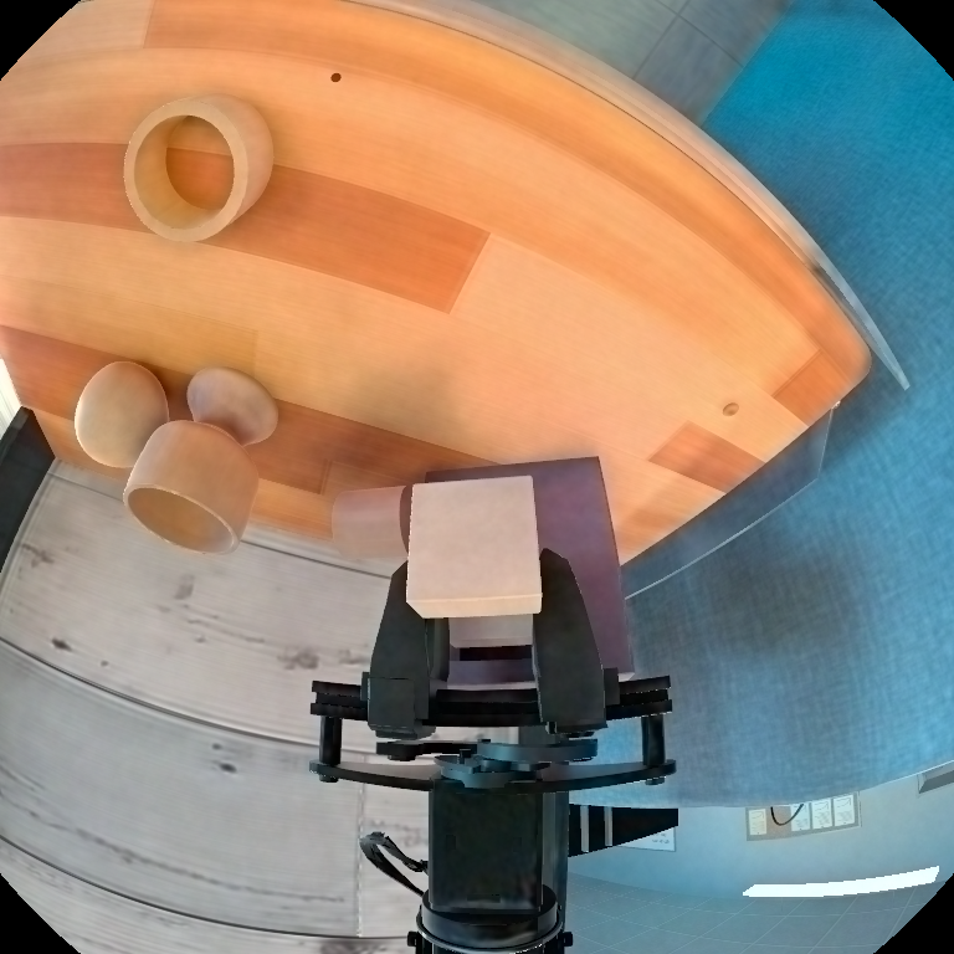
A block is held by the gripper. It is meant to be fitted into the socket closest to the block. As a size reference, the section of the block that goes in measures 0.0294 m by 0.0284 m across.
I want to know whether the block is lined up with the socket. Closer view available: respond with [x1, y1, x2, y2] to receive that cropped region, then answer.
[330, 460, 620, 750]
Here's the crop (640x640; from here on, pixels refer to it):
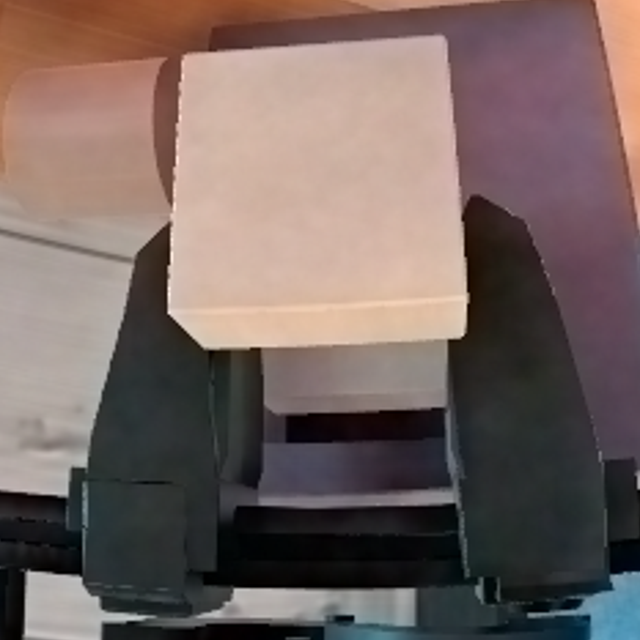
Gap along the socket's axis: 3.6 mm
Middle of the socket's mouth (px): (348, 351)
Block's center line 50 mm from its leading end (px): (325, 209)
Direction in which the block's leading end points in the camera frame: [0.12, 0.52, 0.84]
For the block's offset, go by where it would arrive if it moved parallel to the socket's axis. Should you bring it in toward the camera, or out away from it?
In toward the camera
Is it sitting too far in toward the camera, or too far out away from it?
Too far out away from it
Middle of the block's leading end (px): (363, 322)
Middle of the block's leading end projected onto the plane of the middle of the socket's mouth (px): (366, 329)
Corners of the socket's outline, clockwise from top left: (262, 271), (436, 261), (444, 437), (256, 444)
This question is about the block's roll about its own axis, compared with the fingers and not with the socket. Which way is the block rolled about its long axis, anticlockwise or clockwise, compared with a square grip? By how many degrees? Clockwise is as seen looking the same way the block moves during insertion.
Anticlockwise, 1°
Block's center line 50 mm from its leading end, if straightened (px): (310, 170)
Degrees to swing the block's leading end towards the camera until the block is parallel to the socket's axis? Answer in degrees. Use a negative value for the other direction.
6
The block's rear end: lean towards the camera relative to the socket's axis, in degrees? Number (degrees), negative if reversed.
6
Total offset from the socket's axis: 4.7 mm
